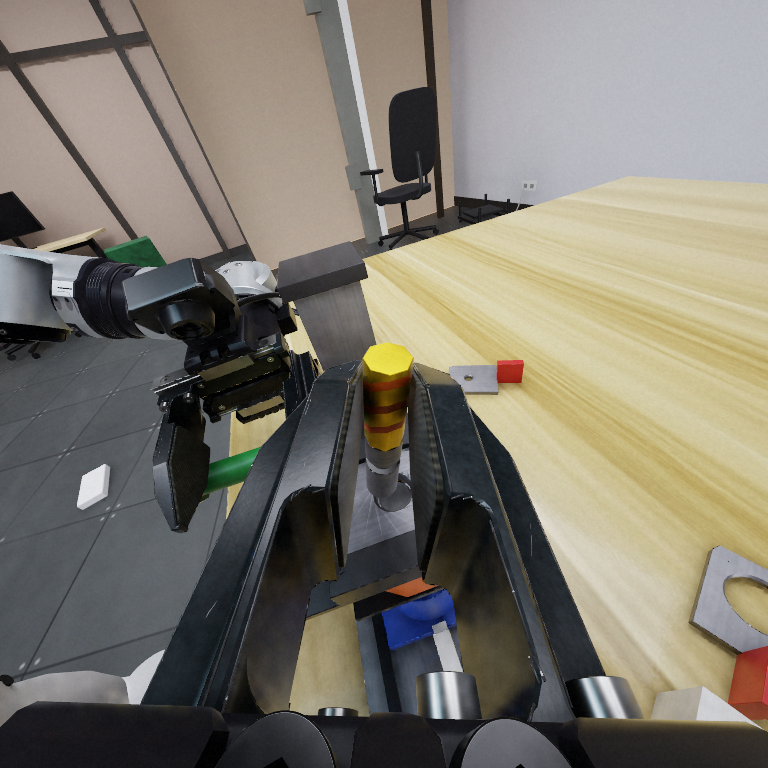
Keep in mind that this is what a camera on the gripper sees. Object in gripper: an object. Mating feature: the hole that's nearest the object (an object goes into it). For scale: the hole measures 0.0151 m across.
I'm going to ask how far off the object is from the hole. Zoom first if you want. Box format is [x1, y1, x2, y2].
[310, 390, 460, 540]
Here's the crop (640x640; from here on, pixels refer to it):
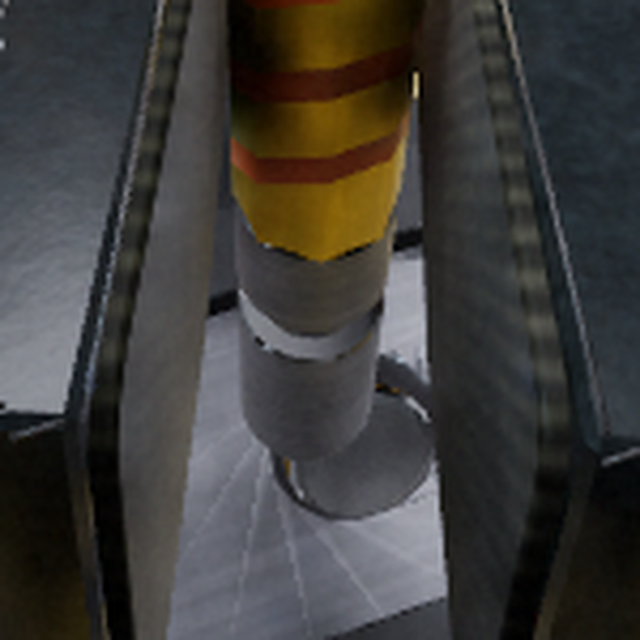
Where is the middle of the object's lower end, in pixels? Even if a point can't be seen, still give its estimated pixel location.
(305, 409)
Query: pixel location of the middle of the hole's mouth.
(353, 432)
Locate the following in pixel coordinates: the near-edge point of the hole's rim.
(383, 508)
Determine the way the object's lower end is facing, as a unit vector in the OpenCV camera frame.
[-0.03, 0.71, 0.71]
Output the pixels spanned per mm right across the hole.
10.3
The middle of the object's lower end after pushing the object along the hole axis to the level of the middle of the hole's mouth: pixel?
(322, 453)
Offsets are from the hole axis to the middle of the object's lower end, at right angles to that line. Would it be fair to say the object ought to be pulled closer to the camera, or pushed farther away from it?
pushed
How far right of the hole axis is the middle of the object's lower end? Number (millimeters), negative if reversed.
-3.5
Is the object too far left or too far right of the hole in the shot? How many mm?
Left, 3.5 mm
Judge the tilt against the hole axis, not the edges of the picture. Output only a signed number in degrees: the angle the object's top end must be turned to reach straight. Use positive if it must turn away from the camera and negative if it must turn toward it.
8
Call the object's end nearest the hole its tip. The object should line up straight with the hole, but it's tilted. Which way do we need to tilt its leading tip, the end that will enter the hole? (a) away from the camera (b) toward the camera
b
